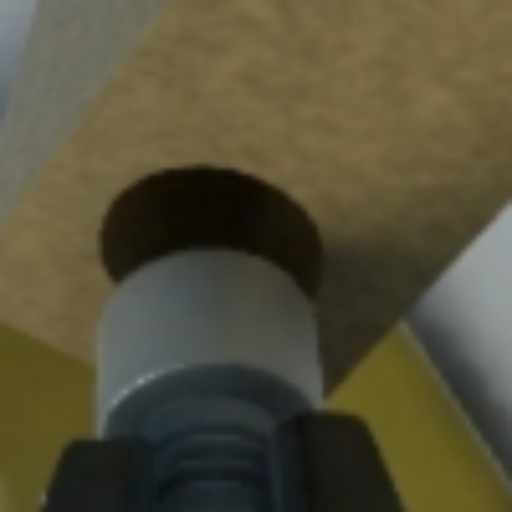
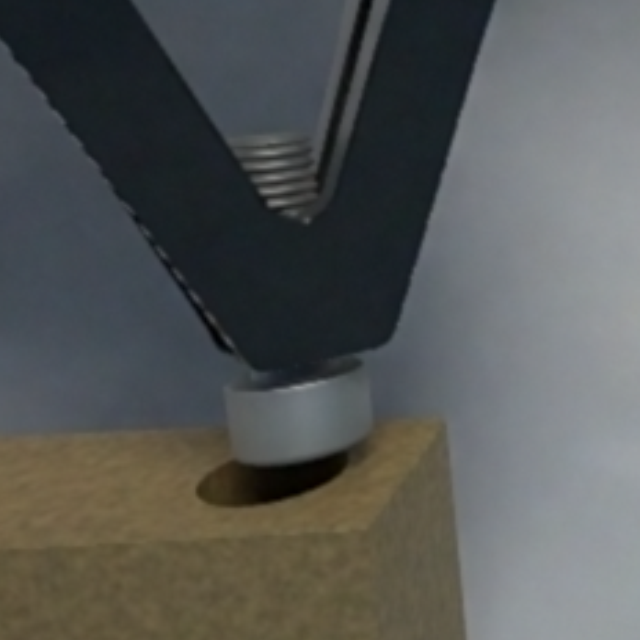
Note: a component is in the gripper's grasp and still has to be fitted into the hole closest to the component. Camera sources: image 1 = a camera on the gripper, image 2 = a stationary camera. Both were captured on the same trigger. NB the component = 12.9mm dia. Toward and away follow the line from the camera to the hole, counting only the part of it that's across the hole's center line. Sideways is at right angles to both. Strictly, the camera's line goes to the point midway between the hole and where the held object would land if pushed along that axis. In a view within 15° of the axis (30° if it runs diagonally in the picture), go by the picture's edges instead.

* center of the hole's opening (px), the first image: (211, 253)
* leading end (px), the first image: (206, 321)
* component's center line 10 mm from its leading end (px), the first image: (212, 479)
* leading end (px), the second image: (305, 445)
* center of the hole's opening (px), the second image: (274, 473)
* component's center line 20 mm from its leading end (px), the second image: (282, 259)
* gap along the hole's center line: 2.3 mm
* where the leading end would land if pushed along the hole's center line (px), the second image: (307, 465)
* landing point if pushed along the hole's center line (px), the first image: (210, 289)

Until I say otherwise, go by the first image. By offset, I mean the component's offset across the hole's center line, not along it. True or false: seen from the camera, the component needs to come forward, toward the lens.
True

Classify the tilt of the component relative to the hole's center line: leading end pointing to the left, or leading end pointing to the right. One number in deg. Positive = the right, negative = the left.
-8

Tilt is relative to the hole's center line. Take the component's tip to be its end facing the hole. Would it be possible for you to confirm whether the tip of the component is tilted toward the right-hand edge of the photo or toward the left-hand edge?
It is tilted toward the left-hand edge.

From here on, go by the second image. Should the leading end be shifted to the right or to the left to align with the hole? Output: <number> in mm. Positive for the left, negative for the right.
3.0

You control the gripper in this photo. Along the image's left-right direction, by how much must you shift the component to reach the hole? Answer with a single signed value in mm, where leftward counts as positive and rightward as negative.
+3.0 mm
